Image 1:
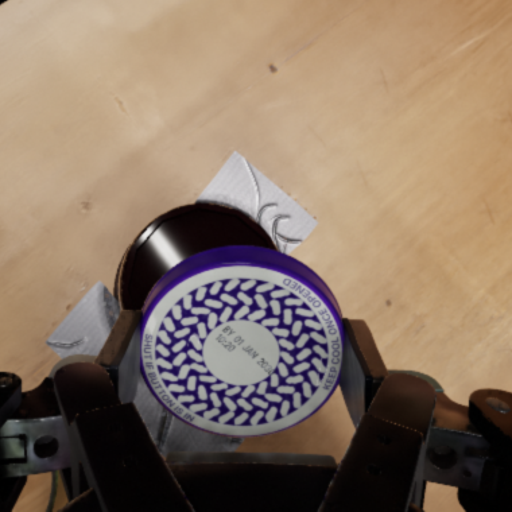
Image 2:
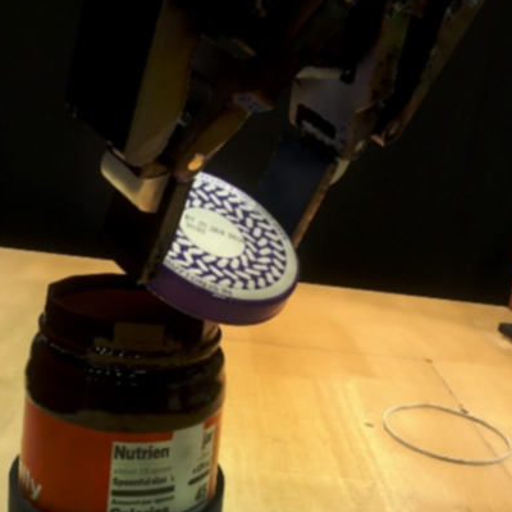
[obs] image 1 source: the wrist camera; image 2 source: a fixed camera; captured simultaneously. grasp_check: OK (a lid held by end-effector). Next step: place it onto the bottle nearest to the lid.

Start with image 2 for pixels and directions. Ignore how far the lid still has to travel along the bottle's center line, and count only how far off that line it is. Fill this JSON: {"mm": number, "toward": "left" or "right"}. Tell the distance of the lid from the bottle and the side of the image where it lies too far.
{"mm": 21.2, "toward": "right"}
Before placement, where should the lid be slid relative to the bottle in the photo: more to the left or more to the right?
It should be slid more to the left.
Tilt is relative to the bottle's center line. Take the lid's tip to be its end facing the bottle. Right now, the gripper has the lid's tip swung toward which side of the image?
Left
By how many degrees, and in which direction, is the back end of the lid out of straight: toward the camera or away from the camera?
26°, toward the camera
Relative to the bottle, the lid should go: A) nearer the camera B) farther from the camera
B
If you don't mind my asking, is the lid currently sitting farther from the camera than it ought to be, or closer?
closer
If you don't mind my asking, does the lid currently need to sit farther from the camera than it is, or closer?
farther
